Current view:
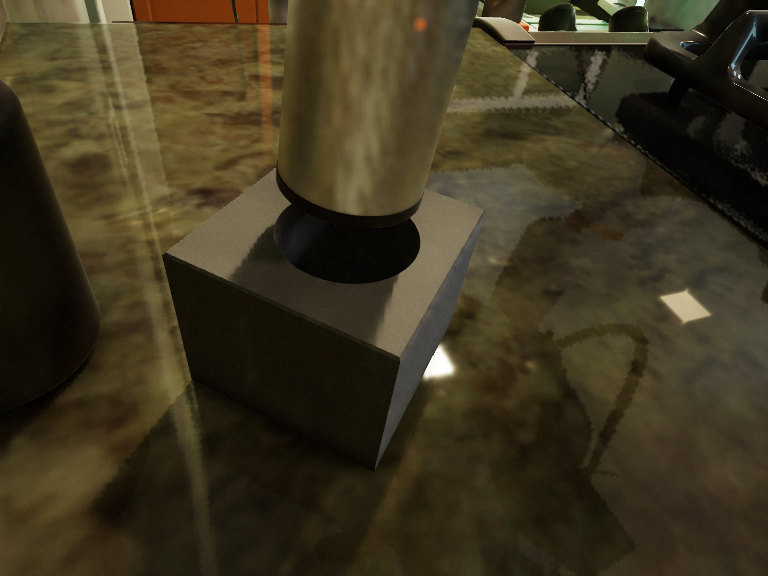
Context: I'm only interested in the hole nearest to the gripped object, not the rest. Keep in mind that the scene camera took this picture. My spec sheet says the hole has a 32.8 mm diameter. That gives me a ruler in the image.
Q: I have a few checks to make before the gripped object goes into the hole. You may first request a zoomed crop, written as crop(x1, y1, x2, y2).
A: crop(140, 0, 530, 390)
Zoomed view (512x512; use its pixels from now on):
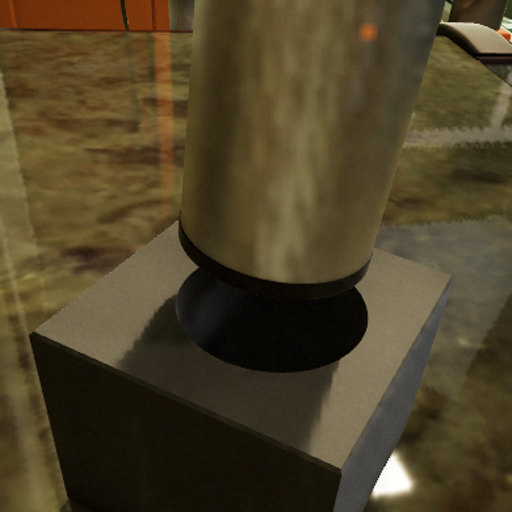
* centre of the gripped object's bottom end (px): [275, 242]
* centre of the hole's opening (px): [273, 305]
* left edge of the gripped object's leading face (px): [179, 225]
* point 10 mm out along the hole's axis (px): [278, 257]
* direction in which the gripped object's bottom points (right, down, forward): [-0.20, 0.72, 0.66]
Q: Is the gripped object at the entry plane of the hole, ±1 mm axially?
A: no
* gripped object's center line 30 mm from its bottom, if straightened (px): [293, 46]
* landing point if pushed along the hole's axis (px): [270, 298]
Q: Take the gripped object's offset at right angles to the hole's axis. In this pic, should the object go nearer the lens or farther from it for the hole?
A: Nearer
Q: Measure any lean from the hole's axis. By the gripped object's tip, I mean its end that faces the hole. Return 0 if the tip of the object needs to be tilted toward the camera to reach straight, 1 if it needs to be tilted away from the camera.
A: 1
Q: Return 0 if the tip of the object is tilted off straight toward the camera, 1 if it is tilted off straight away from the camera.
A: 0
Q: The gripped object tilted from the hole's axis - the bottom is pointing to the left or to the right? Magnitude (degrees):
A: left, 4.2 degrees
